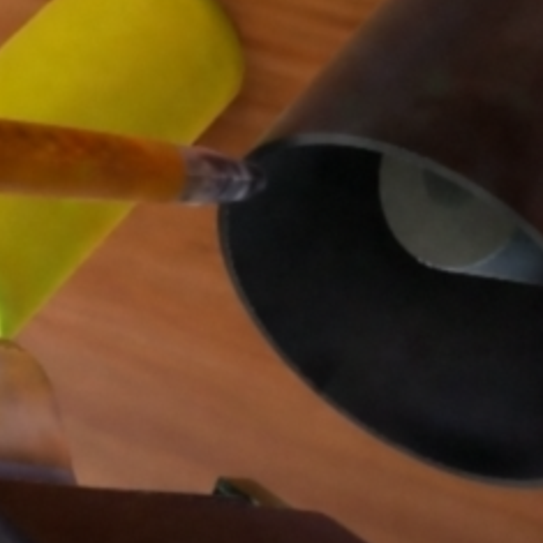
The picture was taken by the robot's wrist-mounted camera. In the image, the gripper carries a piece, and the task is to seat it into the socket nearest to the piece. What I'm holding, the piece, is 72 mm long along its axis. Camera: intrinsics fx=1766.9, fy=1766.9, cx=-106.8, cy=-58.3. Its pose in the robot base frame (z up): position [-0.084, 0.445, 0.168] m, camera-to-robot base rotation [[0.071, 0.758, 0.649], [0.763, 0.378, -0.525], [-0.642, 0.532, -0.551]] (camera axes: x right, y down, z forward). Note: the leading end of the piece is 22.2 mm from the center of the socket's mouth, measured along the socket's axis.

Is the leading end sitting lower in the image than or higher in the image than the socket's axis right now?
lower

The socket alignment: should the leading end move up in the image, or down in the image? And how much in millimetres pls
up, 4 mm

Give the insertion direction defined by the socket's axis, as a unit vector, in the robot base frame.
[0.56, 0.42, -0.71]

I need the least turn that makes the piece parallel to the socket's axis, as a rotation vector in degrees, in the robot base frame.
[5, -1, 4]

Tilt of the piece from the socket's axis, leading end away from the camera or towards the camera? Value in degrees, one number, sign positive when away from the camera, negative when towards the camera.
5.8

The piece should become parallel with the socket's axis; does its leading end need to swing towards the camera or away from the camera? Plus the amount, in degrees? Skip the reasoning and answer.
towards, 5.8°

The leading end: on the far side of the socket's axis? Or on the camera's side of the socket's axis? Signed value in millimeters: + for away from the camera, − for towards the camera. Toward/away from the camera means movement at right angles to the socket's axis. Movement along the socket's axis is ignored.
5
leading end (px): (252, 181)
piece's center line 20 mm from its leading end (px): (108, 167)
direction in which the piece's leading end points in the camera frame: [0.77, 0.15, 0.62]
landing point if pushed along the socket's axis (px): (406, 209)
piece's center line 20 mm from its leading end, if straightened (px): (94, 152)
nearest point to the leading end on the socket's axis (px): (297, 144)
